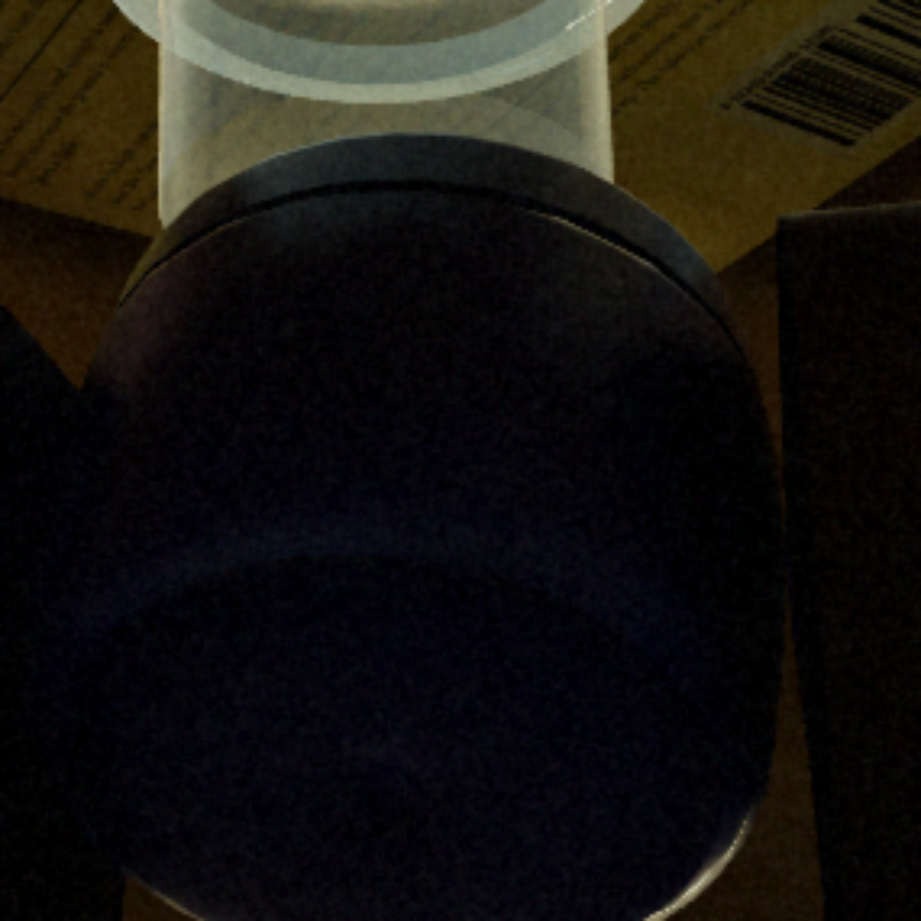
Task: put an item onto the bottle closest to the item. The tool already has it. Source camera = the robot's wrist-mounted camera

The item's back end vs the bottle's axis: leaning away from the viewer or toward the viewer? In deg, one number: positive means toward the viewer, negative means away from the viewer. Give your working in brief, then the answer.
If it were straight, the item would be seen about 64° from end-on
It's seen about 44° from end-on
Its back end leans 64 - 44 = 20° toward the viewer, so its leading end points away from the viewer
=> 20
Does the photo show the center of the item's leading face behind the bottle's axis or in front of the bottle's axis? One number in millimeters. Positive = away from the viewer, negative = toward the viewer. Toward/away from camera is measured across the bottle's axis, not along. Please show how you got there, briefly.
Leading end at (431, 377), bottle at (386, 215)
Gap along the axis ≈ 9.3 mm
Pushed straight on, it lands at (426, 209)
Its miss has a component of 5.8 px toward the viewer
Scale that way ≈ 10.33 px/mm
Offset = 5.8 / 10.33 = 0.6 mm
=> -0.6
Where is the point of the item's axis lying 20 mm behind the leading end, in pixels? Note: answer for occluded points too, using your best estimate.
(391, 735)
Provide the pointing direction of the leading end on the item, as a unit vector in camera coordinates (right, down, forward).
[0.10, -0.55, 0.83]
